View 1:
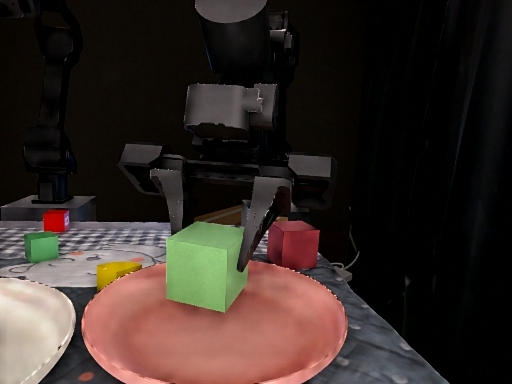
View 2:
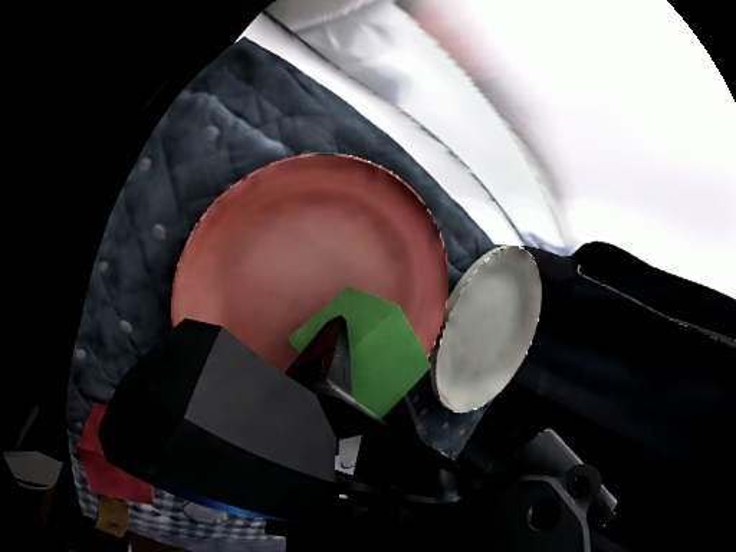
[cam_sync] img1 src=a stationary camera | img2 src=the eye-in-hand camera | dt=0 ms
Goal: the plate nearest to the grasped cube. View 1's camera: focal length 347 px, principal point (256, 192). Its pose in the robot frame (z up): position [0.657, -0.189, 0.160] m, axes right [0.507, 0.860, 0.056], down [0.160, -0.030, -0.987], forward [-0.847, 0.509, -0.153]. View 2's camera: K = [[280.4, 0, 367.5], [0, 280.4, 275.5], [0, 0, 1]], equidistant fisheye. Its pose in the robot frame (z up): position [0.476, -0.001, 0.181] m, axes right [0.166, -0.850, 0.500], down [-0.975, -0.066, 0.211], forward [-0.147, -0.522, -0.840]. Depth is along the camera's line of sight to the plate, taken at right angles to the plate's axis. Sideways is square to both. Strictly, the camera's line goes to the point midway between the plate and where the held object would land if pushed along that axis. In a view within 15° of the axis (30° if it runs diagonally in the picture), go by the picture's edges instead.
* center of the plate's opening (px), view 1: (220, 299)
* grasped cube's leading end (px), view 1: (208, 290)
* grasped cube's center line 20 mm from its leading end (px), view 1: (209, 268)
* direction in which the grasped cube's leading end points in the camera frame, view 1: [-0.05, 0.97, 0.22]
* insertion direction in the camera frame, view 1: [-0.06, 0.99, 0.15]
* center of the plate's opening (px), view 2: (335, 316)
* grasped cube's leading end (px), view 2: (339, 339)
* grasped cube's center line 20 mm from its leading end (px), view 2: (355, 350)
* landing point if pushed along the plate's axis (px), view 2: (337, 337)
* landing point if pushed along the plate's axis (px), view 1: (208, 293)

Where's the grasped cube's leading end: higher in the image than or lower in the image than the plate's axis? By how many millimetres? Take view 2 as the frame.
9.1 mm lower

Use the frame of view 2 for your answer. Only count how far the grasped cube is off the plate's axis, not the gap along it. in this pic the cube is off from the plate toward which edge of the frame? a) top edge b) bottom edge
b

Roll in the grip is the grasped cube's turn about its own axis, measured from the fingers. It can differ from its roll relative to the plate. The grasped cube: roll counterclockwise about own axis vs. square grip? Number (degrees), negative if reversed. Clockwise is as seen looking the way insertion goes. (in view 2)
-9

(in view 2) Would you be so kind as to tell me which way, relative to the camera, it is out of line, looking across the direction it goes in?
Away from the camera

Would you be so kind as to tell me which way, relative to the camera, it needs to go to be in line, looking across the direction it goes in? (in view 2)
Toward the camera

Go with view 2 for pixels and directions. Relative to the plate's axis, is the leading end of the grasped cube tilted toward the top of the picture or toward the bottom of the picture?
down

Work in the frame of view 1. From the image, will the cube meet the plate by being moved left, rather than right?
No
